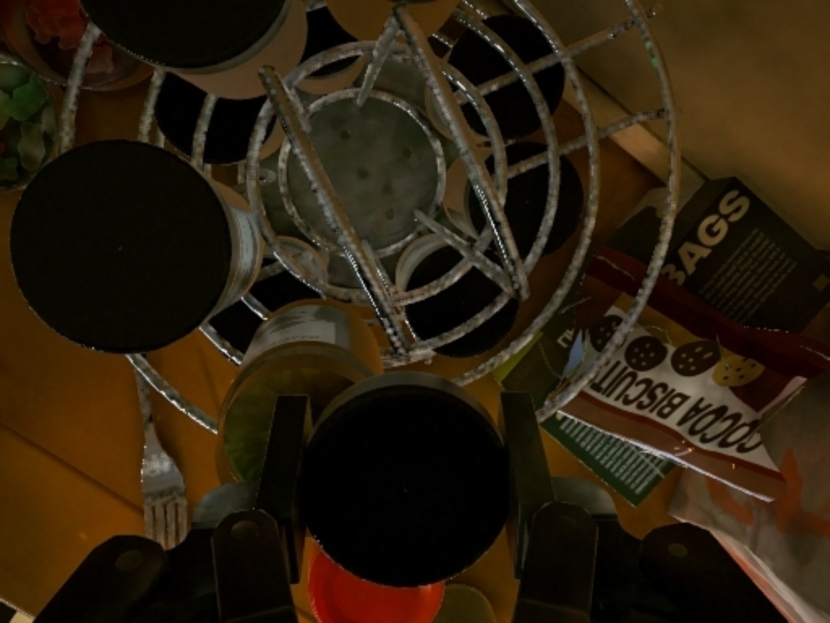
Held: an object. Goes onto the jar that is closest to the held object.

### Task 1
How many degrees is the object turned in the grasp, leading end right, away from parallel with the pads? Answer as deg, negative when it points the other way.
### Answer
0
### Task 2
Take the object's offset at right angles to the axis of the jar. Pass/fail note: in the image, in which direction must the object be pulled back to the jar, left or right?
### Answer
Left
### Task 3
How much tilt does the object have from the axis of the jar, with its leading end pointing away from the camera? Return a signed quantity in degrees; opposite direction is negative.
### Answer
1
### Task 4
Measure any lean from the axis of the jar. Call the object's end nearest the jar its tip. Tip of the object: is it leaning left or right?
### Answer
Right.
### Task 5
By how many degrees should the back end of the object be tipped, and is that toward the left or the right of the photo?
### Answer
4°, toward the right.
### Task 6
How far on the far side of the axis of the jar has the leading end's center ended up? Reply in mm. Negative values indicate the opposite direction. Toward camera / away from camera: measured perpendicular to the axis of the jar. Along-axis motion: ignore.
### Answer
3.2
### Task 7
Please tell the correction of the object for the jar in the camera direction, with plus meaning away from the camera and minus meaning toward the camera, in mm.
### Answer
-3.2 mm
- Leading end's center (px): [405, 468]
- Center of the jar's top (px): [306, 435]
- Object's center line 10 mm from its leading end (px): [405, 485]
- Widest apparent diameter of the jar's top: 157 px
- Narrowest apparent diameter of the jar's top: 146 px
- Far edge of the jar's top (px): [311, 508]
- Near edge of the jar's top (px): [302, 359]
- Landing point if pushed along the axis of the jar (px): [399, 442]
